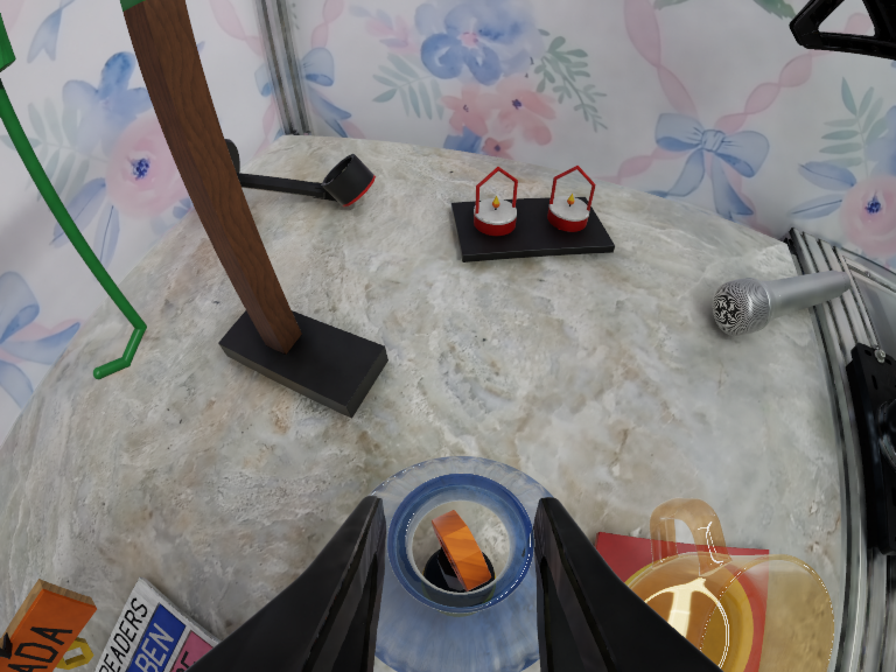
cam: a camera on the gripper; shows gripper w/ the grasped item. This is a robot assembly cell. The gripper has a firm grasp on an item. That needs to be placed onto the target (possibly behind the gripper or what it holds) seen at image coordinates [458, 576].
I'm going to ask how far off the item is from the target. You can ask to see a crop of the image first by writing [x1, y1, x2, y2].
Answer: [330, 332, 670, 672]
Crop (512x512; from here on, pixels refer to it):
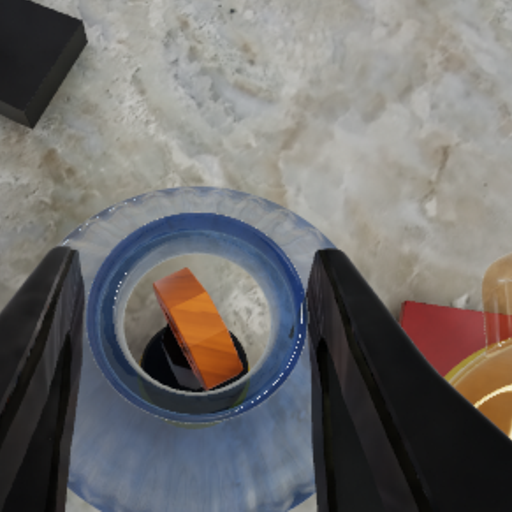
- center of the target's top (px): (194, 368)
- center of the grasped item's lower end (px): (195, 357)
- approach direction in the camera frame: [0.02, 0.61, 0.79]
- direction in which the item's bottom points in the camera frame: [0.02, 0.60, 0.80]
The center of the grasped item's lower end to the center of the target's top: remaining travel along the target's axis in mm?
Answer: Can't tell exactly from nearly end-on: roughly 0 to 19 mm. A look from the side would help.
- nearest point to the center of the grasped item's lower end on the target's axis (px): (194, 366)
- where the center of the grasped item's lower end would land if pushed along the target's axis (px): (195, 360)
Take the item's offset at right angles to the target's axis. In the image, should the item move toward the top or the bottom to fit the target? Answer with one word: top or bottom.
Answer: bottom
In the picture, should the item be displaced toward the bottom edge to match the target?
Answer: Yes
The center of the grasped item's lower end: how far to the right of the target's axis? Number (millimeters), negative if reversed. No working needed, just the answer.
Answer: 0.3
